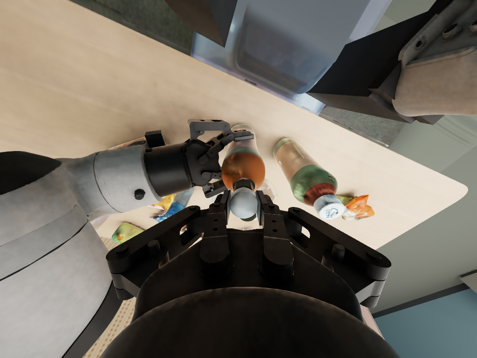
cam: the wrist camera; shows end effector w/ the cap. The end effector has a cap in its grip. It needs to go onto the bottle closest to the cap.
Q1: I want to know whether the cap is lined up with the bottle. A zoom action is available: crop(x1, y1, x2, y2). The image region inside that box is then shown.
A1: crop(190, 150, 290, 250)
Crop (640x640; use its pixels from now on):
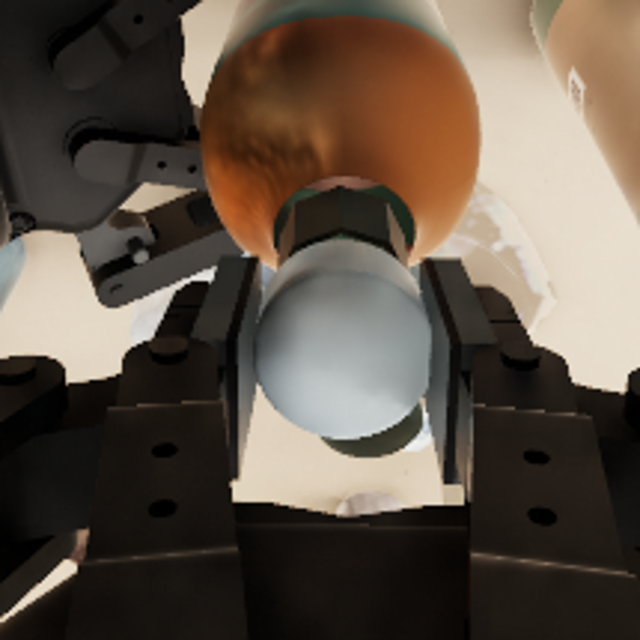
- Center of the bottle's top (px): (343, 281)
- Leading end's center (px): (342, 317)
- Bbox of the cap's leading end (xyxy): [259, 238, 424, 392]
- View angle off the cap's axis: 22°
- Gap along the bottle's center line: 5.9 mm
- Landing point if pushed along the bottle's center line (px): (341, 295)
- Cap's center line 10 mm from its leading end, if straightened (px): (343, 356)

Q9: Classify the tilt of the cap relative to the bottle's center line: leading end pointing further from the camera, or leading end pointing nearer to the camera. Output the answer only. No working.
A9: Further

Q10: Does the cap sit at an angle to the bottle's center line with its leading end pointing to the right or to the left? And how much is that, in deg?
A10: 0°

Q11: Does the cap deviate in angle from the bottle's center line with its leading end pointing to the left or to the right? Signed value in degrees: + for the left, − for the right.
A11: 0

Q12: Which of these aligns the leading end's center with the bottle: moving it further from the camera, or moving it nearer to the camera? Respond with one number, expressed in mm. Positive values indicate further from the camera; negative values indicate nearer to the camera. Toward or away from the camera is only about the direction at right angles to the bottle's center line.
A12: -3.3

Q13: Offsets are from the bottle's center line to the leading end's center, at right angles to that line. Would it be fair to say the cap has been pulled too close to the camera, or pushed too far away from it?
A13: pushed
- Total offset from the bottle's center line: 3.4 mm
